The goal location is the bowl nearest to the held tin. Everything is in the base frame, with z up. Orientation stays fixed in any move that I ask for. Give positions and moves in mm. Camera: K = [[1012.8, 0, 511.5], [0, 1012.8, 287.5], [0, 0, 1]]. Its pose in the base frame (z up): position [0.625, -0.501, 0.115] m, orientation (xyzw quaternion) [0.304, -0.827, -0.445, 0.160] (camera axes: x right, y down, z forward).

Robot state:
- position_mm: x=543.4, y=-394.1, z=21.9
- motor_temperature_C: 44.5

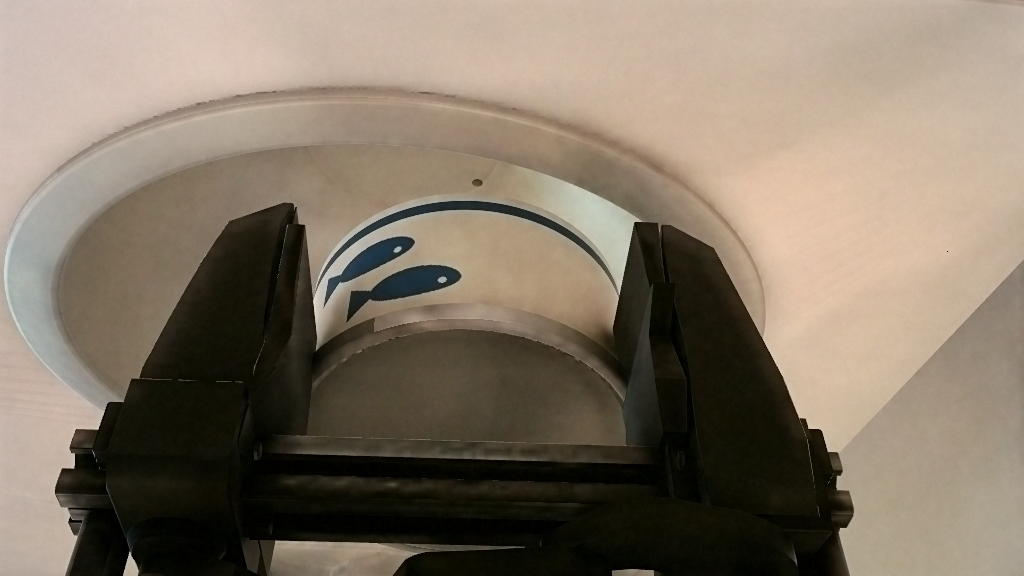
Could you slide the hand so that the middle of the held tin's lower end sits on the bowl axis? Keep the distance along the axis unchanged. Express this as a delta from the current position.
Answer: x=-5.8, y=34.4, z=0.0
